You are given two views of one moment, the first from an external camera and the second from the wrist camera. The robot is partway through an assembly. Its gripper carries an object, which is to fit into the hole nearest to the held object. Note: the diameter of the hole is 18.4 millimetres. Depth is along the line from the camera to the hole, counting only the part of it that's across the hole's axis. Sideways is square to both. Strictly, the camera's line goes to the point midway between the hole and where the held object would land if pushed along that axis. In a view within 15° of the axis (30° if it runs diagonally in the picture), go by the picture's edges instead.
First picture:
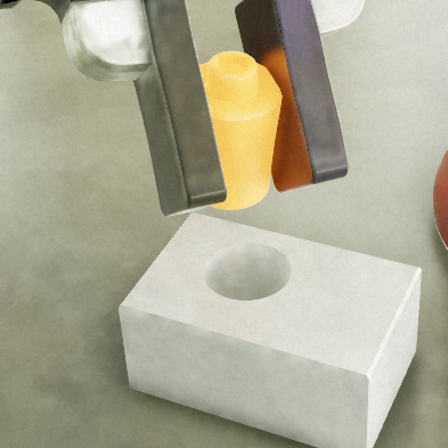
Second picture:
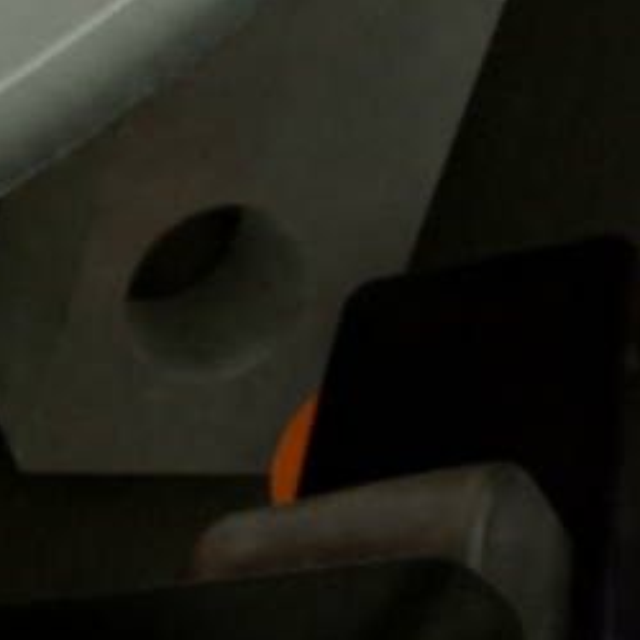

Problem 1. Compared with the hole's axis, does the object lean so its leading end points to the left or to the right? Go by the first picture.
left
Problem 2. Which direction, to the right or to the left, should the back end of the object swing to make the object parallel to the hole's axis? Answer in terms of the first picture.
left
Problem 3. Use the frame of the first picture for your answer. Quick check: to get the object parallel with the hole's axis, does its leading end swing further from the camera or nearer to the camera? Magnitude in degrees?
nearer, 6°
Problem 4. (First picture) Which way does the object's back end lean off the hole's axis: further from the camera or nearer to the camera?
nearer
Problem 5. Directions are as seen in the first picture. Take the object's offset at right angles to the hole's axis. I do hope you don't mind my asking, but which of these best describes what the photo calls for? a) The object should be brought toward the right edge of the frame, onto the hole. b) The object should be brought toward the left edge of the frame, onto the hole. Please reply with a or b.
a
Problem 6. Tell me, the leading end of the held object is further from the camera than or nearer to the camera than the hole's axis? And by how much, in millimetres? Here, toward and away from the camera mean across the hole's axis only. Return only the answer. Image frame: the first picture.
nearer, 2 mm
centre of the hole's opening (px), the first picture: (247, 270)
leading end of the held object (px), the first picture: (229, 182)
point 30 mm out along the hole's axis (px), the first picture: (241, 150)
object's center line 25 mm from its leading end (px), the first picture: (232, 78)
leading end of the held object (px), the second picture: (355, 455)
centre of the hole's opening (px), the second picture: (220, 296)
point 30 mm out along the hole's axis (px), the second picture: (372, 482)
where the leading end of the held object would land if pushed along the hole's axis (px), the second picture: (239, 314)
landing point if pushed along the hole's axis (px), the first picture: (235, 276)
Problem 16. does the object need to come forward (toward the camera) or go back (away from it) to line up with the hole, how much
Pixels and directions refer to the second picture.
forward, 3 mm
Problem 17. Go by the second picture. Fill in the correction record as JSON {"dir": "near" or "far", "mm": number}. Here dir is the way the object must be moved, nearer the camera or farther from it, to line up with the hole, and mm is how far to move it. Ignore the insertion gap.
{"dir": "near", "mm": 3}
